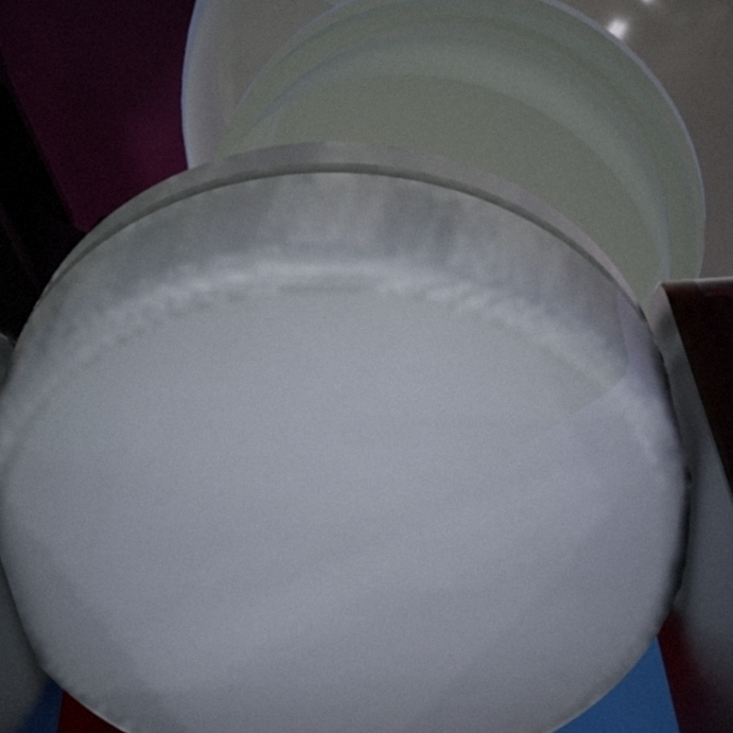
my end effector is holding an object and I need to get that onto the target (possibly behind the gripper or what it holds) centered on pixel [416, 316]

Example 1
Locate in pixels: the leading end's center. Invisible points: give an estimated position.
x=340, y=433
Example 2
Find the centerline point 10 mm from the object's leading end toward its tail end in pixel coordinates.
x=336, y=545
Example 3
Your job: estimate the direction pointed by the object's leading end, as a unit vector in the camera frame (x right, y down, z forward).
[0.00, -0.59, 0.81]
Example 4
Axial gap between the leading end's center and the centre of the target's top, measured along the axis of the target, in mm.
17 mm
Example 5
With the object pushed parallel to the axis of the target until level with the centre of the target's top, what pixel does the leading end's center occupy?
x=392, y=314
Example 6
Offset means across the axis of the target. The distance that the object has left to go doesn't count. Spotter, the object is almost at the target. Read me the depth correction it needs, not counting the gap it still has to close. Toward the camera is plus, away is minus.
+1 mm
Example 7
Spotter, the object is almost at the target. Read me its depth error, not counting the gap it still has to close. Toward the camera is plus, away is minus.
-1 mm
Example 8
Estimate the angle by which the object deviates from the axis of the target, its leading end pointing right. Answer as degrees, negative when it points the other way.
-13
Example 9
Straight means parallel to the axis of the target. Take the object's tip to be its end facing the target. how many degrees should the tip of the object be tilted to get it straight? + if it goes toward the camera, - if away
-3°
